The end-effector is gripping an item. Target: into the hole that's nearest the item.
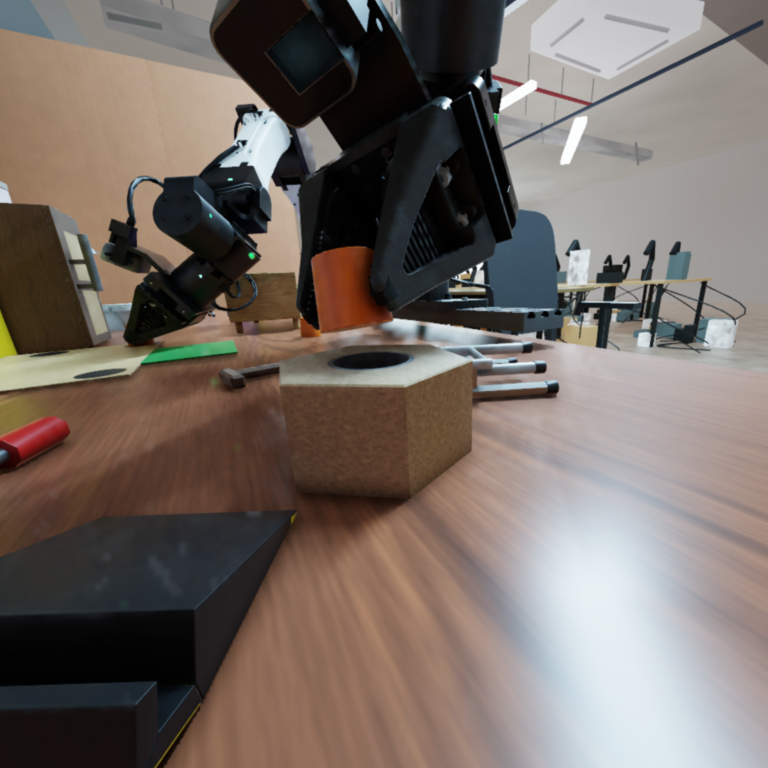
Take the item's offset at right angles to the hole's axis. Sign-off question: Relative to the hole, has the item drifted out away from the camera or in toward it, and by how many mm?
Out away from the camera, 4 mm
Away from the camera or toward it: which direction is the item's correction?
Toward the camera.
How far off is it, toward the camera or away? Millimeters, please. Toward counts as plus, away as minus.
-4 mm
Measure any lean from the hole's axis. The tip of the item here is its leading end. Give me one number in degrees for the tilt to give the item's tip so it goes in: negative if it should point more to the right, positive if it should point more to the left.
+6.7°
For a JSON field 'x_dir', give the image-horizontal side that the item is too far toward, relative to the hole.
left
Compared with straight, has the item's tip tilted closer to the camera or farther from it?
Closer to the camera.
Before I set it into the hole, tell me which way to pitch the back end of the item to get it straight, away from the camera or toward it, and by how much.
Toward the camera by 9.1°
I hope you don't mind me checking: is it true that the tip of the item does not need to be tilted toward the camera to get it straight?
Yes
